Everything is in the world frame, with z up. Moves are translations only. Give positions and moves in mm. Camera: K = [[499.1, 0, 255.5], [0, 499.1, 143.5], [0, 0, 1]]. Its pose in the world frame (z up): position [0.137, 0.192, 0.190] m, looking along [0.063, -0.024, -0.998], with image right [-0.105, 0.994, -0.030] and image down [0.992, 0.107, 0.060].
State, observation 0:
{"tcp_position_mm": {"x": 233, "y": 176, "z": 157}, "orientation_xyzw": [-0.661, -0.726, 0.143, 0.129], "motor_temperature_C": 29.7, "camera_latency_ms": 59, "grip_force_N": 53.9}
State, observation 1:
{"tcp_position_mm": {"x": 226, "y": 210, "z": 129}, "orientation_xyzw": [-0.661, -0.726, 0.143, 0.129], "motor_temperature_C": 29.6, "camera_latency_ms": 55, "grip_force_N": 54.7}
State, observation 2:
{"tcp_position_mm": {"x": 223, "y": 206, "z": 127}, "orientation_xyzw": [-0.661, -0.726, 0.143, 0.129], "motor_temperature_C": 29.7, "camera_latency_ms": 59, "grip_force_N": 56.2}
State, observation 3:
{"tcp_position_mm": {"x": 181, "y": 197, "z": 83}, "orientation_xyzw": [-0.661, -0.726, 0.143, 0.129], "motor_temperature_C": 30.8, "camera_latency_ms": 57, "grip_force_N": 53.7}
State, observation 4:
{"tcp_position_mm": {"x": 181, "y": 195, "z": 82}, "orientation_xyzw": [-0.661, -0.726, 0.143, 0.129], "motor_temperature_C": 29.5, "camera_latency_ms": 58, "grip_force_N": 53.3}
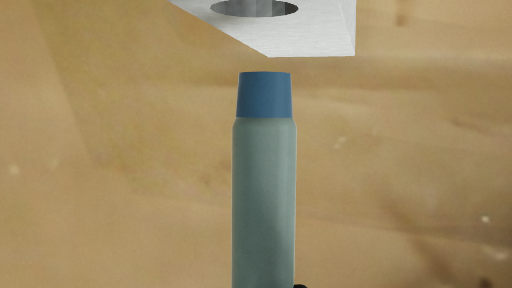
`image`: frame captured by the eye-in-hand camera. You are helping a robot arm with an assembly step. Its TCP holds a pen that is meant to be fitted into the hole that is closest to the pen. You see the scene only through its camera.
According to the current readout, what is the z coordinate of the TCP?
82
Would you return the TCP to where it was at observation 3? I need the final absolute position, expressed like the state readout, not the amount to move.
{"x": 181, "y": 197, "z": 83}
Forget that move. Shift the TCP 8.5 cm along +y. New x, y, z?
{"x": 181, "y": 280, "z": 82}
